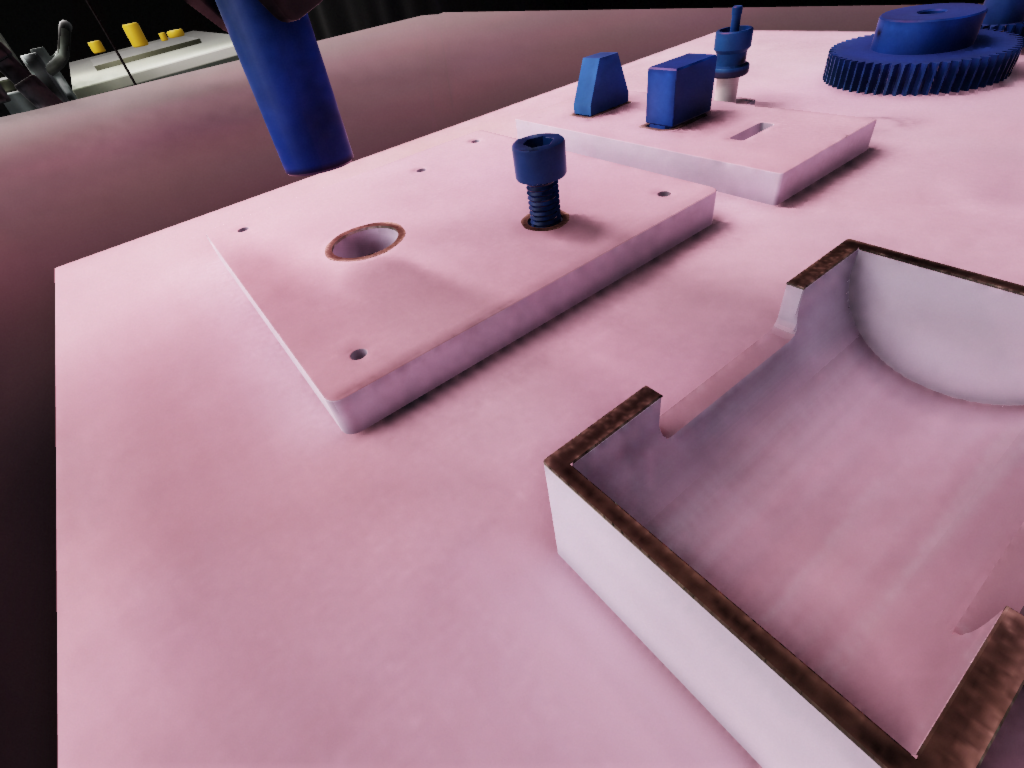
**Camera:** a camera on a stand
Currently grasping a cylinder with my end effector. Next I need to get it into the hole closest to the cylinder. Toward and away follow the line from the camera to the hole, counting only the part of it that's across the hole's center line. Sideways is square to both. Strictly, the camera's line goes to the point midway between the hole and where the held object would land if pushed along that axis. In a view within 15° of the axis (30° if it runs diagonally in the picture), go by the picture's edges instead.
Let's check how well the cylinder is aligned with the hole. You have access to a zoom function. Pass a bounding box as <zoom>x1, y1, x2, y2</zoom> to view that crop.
<zoom>40, 0, 450, 410</zoom>
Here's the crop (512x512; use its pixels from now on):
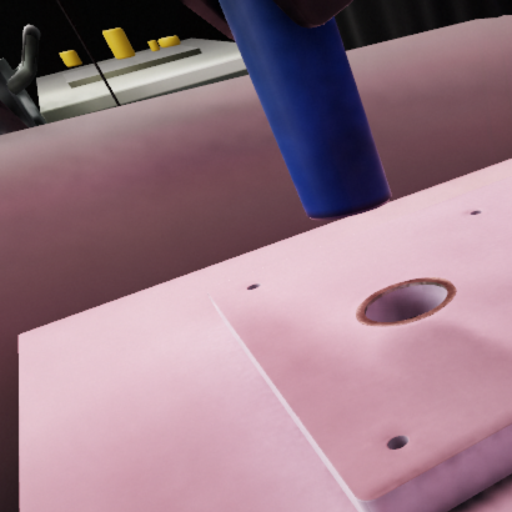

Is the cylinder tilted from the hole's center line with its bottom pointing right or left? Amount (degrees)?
1° left

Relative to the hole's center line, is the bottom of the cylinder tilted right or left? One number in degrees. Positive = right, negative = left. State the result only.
-1

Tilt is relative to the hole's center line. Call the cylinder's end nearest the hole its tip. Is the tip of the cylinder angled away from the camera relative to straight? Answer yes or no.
no

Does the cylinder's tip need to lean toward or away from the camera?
It needs to lean away from the camera.

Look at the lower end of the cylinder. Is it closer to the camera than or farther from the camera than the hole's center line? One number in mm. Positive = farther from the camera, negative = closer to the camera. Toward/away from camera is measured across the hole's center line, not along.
-7

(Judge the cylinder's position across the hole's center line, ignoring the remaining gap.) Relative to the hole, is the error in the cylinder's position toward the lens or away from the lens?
Toward the lens

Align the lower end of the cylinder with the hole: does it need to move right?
yes

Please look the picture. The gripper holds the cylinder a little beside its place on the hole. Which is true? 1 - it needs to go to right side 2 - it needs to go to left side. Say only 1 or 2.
1

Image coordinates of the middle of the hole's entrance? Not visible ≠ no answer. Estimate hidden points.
[406, 301]

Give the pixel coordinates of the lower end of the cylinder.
[350, 207]

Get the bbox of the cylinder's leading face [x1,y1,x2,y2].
[308, 195, 392, 221]

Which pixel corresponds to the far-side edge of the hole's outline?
[400, 285]

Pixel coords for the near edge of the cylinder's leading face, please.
[353, 216]

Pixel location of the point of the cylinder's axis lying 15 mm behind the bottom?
[317, 115]

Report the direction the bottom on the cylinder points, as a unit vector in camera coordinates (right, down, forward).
[0.15, 0.78, 0.61]

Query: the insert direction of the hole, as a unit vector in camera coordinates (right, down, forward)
[0.14, 0.73, 0.66]

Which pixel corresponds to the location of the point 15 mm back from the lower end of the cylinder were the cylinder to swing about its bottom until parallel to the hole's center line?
[315, 116]

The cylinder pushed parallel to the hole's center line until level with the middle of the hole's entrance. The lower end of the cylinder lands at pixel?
[394, 319]
